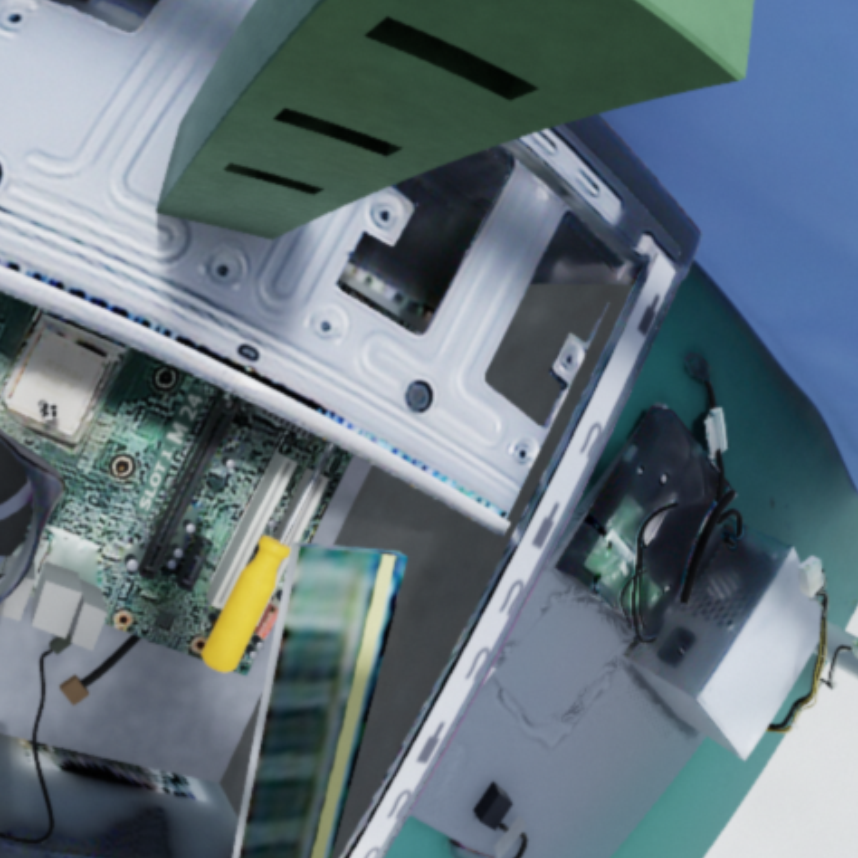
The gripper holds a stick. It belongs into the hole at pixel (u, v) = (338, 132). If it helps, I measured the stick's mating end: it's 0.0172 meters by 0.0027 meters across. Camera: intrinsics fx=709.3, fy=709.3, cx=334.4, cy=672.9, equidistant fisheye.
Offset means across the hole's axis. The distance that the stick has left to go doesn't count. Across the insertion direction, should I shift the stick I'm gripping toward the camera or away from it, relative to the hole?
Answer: I should shift it away from the camera.
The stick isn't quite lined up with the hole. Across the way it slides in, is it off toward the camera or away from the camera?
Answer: toward
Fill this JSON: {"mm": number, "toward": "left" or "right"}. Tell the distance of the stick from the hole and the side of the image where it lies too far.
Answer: {"mm": 16.7, "toward": "right"}
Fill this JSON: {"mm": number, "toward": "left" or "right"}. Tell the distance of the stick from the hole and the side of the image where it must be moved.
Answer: {"mm": 16.7, "toward": "left"}
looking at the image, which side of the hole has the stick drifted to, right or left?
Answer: right
